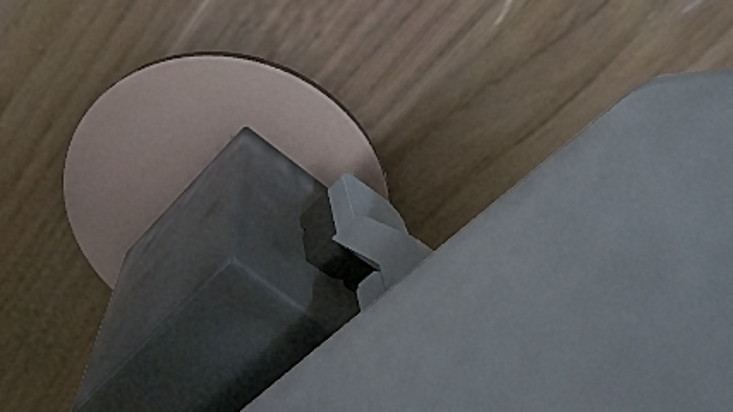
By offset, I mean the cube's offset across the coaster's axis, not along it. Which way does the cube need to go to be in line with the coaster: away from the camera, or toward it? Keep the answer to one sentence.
It needs to go away from the camera.

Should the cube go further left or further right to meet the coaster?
left

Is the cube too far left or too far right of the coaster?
right

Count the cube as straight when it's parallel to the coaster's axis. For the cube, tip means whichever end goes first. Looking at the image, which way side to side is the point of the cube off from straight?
Left

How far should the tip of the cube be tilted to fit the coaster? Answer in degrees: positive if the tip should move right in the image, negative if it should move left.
+5°
